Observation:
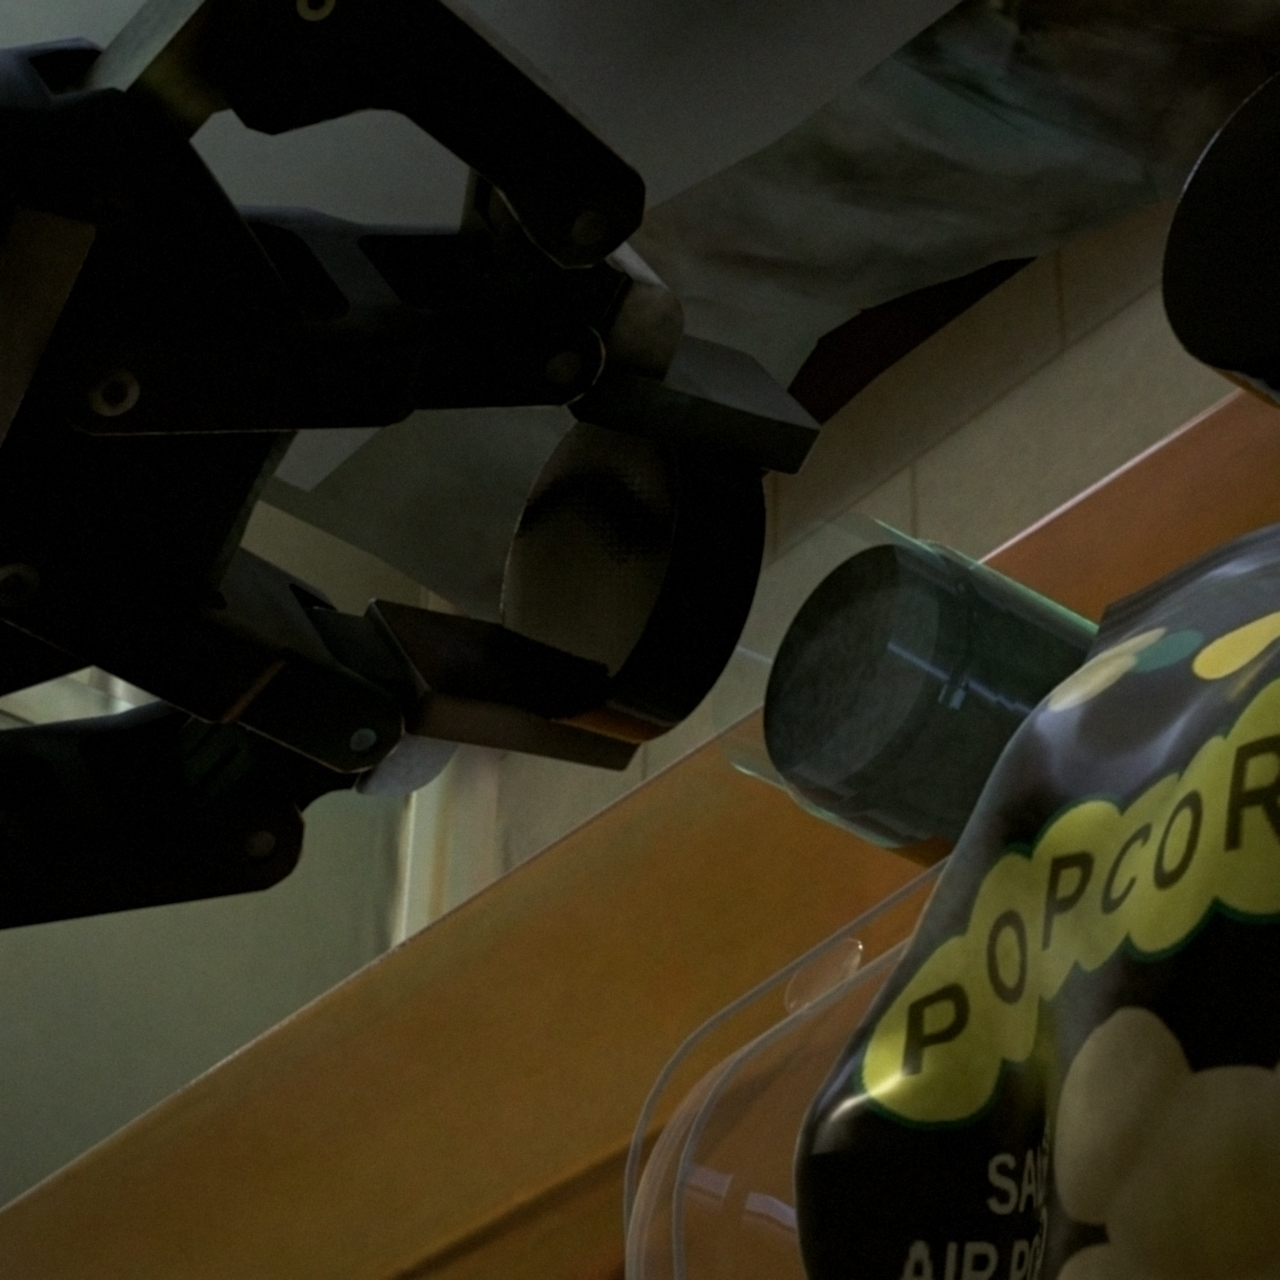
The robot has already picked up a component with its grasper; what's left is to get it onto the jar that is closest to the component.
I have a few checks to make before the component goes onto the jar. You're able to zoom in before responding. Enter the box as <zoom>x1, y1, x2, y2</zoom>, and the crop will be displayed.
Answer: <zoom>490, 280, 1210, 1000</zoom>
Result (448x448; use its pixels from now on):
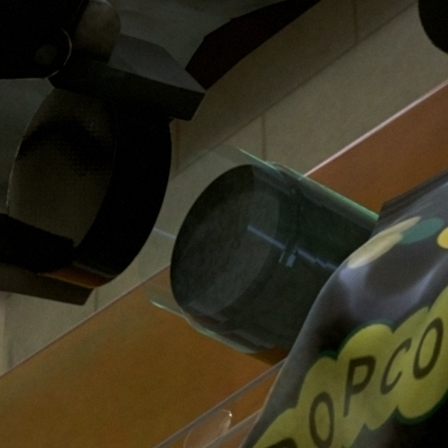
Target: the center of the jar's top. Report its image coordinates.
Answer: (222, 239)
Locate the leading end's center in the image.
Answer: (111, 186)
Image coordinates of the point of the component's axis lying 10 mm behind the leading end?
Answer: (72, 174)
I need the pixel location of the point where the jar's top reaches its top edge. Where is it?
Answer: (259, 165)
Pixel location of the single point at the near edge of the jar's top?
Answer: (265, 260)
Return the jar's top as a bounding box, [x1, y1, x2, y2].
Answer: [169, 164, 279, 316]
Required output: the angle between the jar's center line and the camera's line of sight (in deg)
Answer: 56
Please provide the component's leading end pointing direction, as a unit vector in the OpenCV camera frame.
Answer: [0.83, 0.24, 0.50]
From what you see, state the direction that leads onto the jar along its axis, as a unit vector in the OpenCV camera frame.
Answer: [0.78, 0.37, 0.50]
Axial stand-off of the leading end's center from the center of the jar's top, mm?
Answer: 34.4 mm
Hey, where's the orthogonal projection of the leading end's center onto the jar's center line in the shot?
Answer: (103, 179)
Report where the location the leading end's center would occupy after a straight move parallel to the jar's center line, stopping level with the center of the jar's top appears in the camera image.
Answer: (232, 245)
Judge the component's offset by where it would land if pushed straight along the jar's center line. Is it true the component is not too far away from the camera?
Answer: Yes
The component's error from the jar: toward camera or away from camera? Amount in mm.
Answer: Toward camera, 4.5 mm.
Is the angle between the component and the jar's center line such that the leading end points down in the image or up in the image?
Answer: up
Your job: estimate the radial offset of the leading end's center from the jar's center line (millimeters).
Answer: 4.5
